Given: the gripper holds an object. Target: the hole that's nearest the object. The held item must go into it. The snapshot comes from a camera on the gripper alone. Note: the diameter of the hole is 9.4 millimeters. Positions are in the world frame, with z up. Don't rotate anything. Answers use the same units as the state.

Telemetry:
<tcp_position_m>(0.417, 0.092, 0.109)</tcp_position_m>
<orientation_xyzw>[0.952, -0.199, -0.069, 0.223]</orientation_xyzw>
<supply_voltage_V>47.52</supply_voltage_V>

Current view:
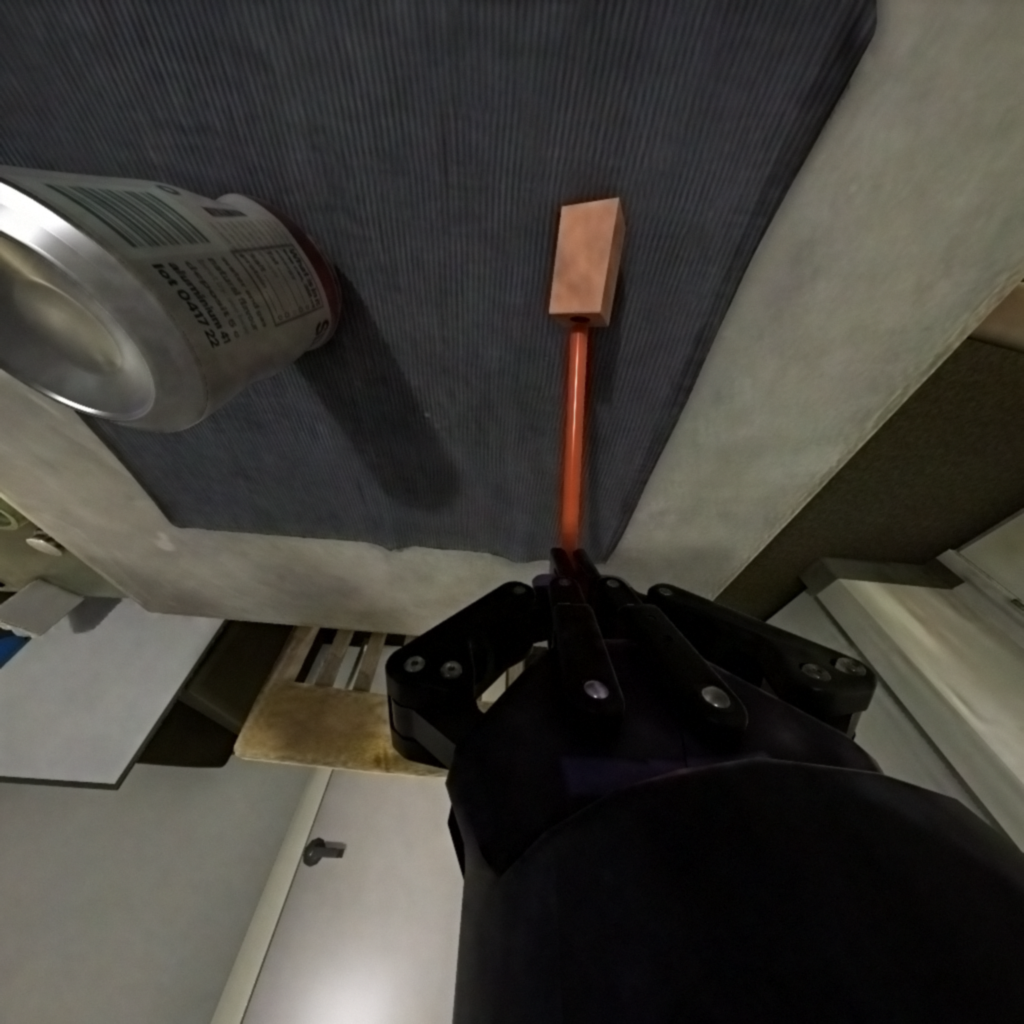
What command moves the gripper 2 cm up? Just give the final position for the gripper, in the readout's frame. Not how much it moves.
(0.417, 0.092, 0.129)
